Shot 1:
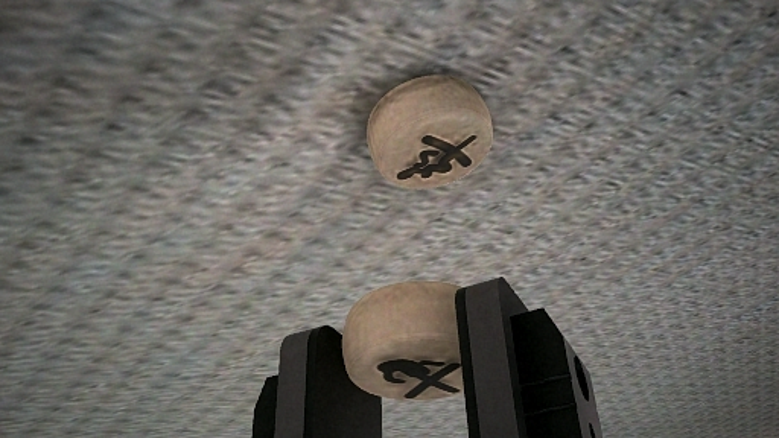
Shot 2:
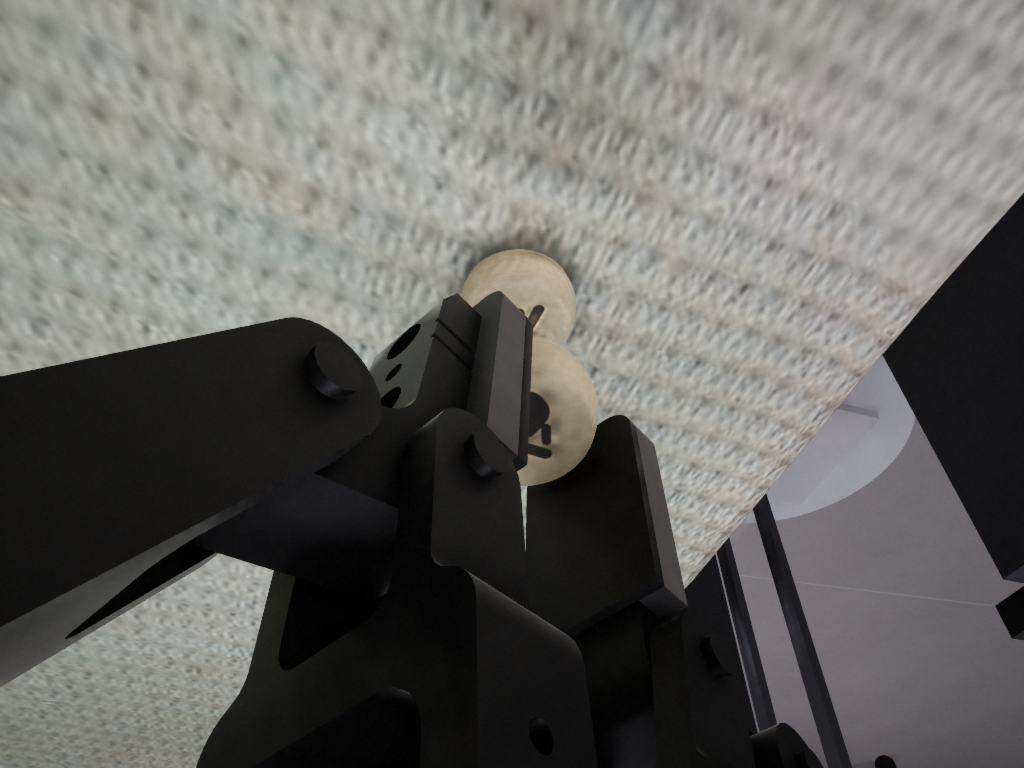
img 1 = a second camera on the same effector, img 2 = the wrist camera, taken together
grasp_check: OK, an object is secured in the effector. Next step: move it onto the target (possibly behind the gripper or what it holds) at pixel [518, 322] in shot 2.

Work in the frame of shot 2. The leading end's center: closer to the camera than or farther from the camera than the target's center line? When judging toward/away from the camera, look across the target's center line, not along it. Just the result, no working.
closer
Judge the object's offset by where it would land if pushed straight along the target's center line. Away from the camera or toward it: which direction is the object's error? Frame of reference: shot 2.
Toward the camera.
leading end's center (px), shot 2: [521, 393]
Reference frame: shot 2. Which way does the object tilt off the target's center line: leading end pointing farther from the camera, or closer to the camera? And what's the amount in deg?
11.3 degrees farther
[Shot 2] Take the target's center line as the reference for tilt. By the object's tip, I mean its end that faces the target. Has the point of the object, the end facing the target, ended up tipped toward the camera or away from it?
Away from it
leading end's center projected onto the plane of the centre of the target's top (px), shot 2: [517, 270]
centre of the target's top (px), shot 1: [436, 154]
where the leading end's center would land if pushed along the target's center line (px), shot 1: [372, 154]
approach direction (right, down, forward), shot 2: [-0.01, -0.69, 0.72]
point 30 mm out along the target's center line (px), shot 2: [521, 425]
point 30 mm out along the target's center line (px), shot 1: [480, 282]
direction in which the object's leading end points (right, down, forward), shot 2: [0.03, -0.54, 0.84]
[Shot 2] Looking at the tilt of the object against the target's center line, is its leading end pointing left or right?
right
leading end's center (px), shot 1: [417, 314]
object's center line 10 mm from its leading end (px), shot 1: [420, 369]
